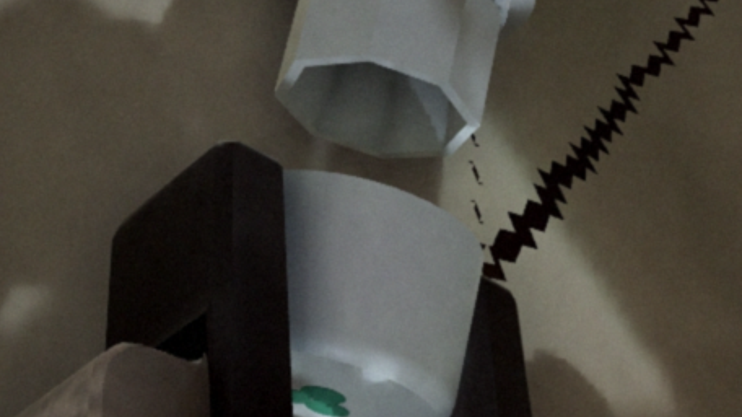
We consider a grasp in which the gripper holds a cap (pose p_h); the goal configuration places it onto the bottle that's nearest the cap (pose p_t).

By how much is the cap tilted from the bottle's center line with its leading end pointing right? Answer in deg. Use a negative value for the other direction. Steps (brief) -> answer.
Leading end at [350, 236]
10 mm back along its center line: [330, 318]
If it were straight, that would be at [331, 318]
The difference has a component of 0.8 px left
At about 9.23 px/mm, that's 0.8 / 9.23 = 0.1 mm
Its tail end leans asin(0.1 / 10) = 1° that way, so its leading end points right
Final answer: 1
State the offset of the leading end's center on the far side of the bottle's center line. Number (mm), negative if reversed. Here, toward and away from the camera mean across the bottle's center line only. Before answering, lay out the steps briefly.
Leading end at [350, 236], bottle at [374, 110]
Gap along the axis ≈ 17.4 mm
Pushed straight on, it lands at [382, 101]
Its miss has a component of 10.3 px closer to the camera
Scale that way ≈ 4.14 px/mm
Offset = 10.3 / 4.14 = 2.5 mm
Final answer: -2.5
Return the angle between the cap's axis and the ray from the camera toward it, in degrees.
67 deg
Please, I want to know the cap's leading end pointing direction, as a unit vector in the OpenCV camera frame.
[0.21, -0.90, 0.38]
